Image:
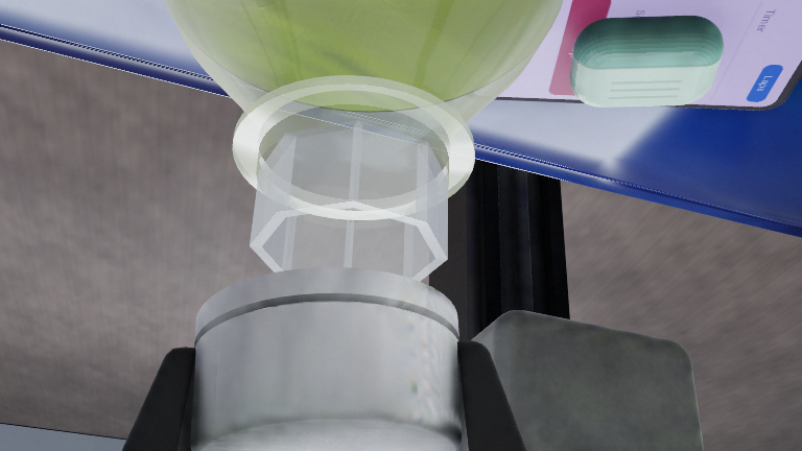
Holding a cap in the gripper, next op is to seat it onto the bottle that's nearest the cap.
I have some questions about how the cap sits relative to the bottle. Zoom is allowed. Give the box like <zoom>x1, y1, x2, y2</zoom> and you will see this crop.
<zoom>170, 31, 590, 451</zoom>
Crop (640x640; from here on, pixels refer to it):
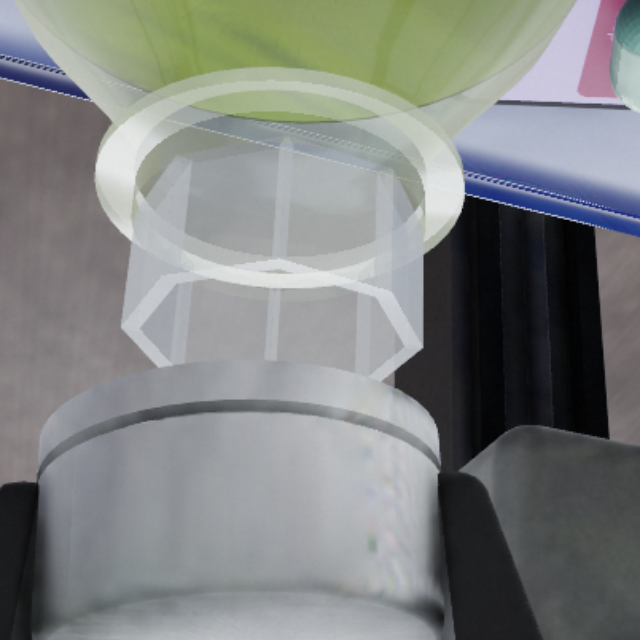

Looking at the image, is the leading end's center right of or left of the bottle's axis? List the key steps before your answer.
Leading end at [241, 449], bottle at [271, 337]
Gap along the axis ≈ 10.2 mm
Pushed straight on, it lands at [249, 335]
Its miss has a component of 21.7 px left
Scale that way ≈ 12.22 px/mm
Offset = 21.7 / 12.22 = 1.8 mm
Answer: Left

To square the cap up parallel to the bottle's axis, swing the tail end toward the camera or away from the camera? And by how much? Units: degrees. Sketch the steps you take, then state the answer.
Leading end at [241, 449]
10 mm back along its center line: [242, 573]
If it were straight, that would be at [232, 573]
The difference has a component of 0.1 px away from the camera
At about 4.35 px/mm, that's 0.1 / 4.35 = 0.0 mm
Its tail end leans asin(0.0 / 10) = 0° that way
Answer: 0°

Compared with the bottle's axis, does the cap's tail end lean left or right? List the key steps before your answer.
Leading end at [241, 449]
10 mm back along its center line: [242, 573]
If it were straight, that would be at [232, 573]
The difference has a component of 10.0 px right
At about 13.43 px/mm, that's 10.0 / 13.43 = 0.7 mm
Its tail end leans asin(0.7 / 10) = 4° that way, so its leading end points left
Answer: Right

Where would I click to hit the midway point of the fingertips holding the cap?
[243, 503]

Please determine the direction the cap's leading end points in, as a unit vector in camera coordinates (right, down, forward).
[-0.04, -0.87, 0.49]

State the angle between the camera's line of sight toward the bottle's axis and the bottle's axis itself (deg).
62°

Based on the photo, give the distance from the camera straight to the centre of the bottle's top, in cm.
11.3 cm
